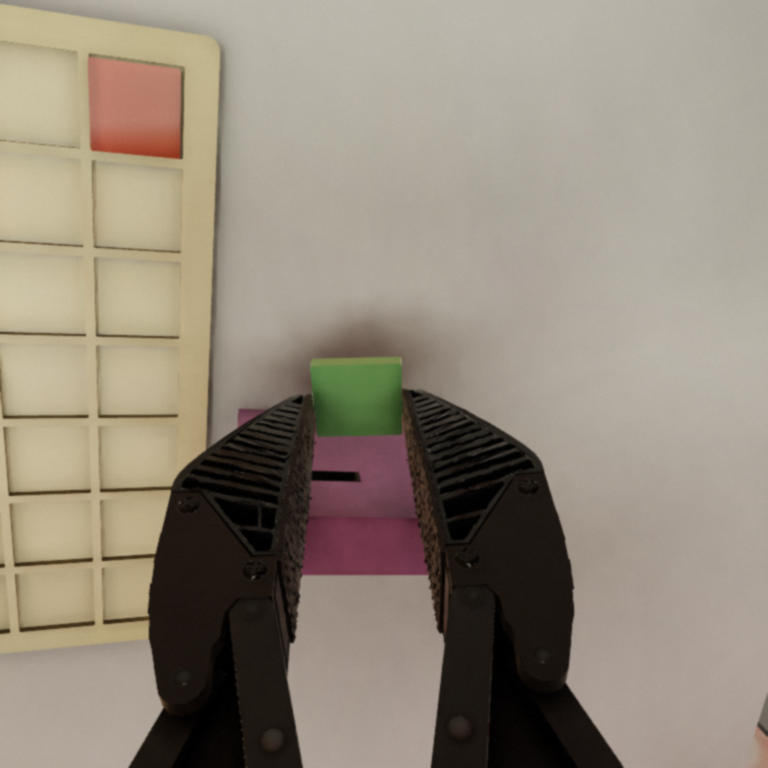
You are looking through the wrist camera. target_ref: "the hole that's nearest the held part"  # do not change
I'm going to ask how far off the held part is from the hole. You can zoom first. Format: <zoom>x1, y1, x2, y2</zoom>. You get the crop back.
<zoom>230, 290, 500, 560</zoom>
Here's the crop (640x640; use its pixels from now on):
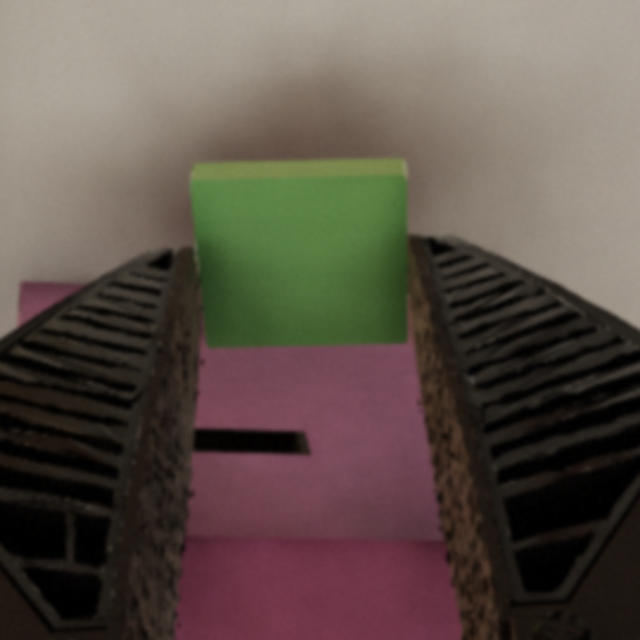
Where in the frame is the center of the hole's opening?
(194, 439)
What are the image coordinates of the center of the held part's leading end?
(307, 336)
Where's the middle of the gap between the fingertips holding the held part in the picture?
(302, 266)
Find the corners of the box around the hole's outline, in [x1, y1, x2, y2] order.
[87, 425, 301, 453]
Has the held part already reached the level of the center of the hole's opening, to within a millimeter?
no
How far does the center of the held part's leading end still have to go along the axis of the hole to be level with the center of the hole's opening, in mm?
17.3 mm
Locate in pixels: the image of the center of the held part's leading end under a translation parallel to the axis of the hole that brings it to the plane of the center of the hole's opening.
(292, 457)
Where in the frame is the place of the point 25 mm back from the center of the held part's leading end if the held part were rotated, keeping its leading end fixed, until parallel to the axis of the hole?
(330, 150)
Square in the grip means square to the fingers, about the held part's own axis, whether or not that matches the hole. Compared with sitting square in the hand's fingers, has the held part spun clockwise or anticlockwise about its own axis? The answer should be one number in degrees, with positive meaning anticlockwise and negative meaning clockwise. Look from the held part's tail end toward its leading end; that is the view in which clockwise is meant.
-2
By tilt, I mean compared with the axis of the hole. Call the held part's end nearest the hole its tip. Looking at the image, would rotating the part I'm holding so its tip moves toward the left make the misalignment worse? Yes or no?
No
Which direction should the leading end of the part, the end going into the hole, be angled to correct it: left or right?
left
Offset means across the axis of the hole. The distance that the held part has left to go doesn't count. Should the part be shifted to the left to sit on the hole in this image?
Yes
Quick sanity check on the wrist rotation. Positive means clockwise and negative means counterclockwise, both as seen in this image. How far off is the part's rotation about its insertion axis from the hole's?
8°
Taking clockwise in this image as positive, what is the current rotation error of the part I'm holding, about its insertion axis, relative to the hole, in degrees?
+8°
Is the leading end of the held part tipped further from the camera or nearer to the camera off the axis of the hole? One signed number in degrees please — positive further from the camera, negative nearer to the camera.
14
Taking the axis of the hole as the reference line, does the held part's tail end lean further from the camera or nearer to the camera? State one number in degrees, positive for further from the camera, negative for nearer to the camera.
-14
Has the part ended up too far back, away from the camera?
No
